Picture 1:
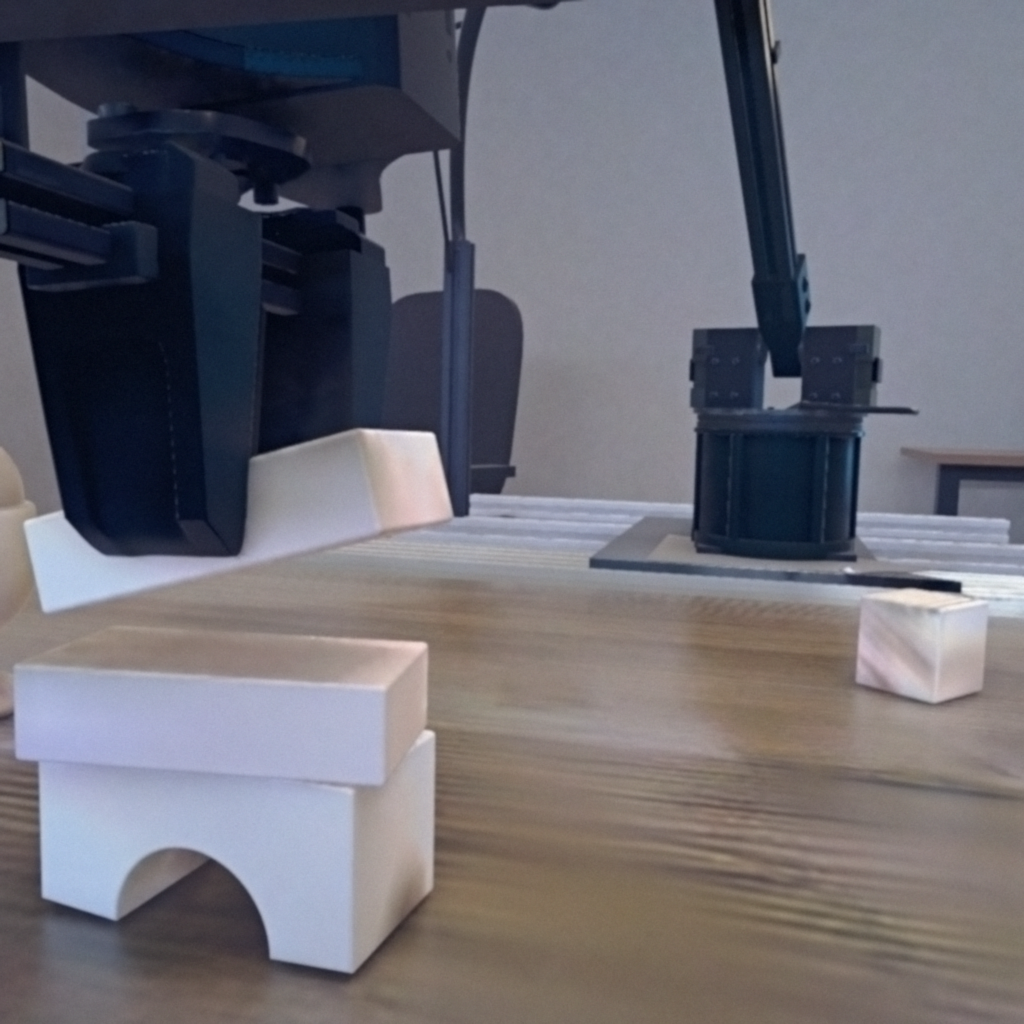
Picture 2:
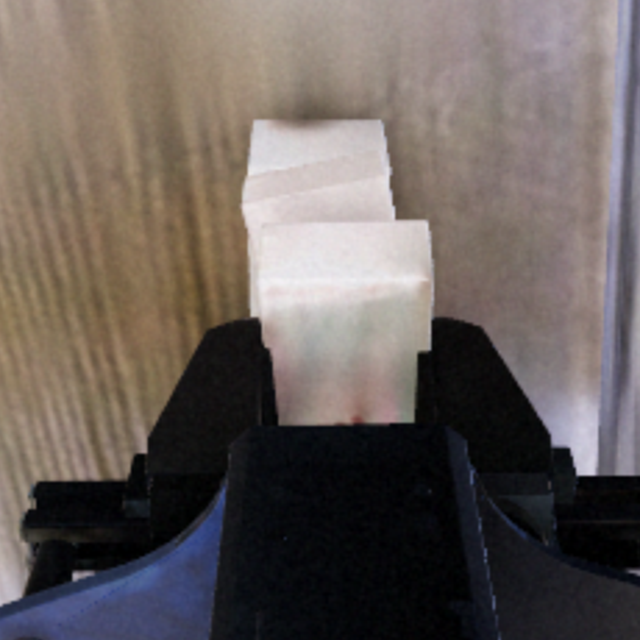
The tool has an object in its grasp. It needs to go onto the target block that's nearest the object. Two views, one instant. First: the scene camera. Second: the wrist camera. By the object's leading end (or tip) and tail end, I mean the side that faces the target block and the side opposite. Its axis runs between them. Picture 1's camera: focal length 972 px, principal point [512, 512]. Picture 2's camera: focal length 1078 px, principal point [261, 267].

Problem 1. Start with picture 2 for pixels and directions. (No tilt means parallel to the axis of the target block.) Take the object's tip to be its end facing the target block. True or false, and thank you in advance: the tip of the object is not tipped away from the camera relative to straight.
True
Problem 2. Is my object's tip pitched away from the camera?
No.
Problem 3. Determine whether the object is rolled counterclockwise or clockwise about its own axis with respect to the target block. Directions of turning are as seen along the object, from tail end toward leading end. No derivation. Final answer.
Clockwise
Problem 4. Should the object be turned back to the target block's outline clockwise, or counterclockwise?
counterclockwise
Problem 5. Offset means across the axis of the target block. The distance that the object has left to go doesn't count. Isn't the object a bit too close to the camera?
Yes
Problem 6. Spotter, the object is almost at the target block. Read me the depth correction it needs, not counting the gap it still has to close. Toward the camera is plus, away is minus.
-4 mm
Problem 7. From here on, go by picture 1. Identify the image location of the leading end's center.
[254, 566]
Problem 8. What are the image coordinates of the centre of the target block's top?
[233, 652]
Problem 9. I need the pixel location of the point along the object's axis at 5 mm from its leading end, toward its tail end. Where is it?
[247, 536]
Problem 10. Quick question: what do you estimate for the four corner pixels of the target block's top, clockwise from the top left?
[7, 664], [111, 624], [430, 641], [387, 687]
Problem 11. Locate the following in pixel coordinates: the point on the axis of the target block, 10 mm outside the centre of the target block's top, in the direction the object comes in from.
[233, 591]
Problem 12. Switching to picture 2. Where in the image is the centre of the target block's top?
[342, 320]
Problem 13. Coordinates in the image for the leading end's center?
[347, 338]
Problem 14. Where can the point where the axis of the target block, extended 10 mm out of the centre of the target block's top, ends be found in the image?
[343, 346]
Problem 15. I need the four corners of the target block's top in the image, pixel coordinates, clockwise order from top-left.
[238, 204], [388, 175], [436, 425], [302, 447]
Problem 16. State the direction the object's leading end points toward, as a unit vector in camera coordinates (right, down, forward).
[0.05, -0.68, 0.73]
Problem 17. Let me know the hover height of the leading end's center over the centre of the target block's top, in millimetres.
15
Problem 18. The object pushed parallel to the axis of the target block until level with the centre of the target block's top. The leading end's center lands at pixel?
[344, 301]
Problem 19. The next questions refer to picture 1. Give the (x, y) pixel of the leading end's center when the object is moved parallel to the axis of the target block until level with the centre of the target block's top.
[254, 655]
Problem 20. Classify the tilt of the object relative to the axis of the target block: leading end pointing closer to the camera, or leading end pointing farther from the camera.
Closer
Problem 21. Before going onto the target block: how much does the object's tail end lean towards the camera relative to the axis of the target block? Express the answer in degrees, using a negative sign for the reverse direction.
-10
